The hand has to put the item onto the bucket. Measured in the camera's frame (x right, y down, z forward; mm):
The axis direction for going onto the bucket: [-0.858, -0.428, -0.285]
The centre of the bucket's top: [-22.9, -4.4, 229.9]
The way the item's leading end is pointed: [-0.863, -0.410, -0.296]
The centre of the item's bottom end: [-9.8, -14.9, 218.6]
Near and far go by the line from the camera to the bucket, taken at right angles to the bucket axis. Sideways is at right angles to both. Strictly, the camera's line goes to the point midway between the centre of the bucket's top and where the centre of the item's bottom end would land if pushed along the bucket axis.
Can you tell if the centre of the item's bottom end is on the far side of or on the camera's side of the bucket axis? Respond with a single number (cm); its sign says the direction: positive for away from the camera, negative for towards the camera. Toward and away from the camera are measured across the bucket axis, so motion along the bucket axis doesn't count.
-1.3

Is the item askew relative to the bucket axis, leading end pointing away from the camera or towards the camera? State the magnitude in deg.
1 degree towards

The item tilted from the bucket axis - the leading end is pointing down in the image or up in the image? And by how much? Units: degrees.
1 degree down

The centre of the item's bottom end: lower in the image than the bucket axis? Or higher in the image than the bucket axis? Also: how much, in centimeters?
1.5 cm higher
